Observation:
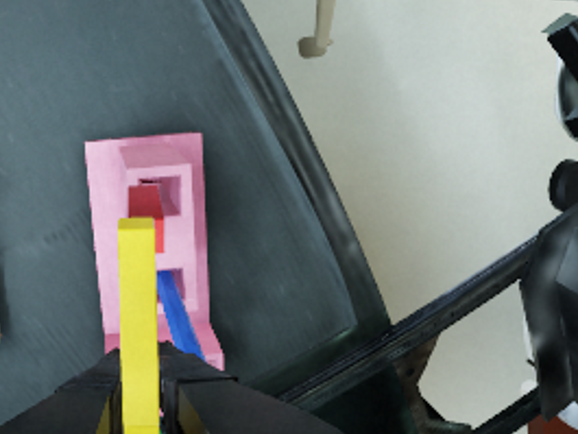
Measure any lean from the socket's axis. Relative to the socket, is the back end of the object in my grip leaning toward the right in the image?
No

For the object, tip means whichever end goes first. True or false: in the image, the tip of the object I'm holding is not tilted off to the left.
True

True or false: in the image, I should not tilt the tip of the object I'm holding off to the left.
False

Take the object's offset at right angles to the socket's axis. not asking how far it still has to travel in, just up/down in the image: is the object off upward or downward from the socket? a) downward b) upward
b

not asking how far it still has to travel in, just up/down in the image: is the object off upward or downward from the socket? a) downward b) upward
b

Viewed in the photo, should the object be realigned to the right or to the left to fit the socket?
Right

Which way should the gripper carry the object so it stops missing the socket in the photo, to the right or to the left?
It should carry it to the right.

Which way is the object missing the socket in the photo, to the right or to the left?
It's missing it to the left.
